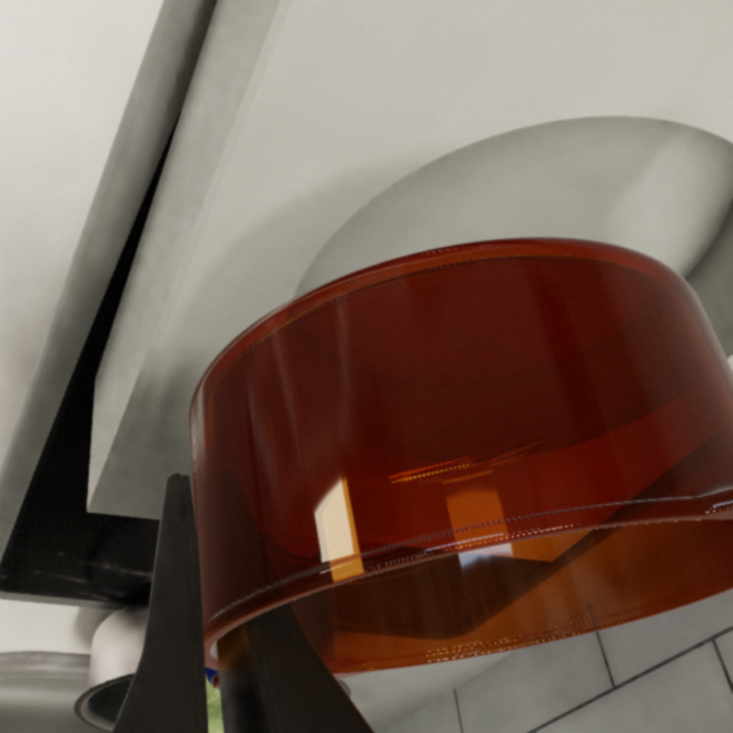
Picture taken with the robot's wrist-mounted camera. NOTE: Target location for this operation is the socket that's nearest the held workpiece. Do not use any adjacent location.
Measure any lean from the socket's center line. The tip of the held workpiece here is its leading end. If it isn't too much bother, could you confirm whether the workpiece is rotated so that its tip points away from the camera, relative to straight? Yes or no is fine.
No
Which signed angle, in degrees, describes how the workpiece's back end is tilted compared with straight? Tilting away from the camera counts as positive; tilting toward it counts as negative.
+11.9°
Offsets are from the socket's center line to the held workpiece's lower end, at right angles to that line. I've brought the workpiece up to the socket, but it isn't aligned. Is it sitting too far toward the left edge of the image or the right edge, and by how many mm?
The left edge, 16.7 mm
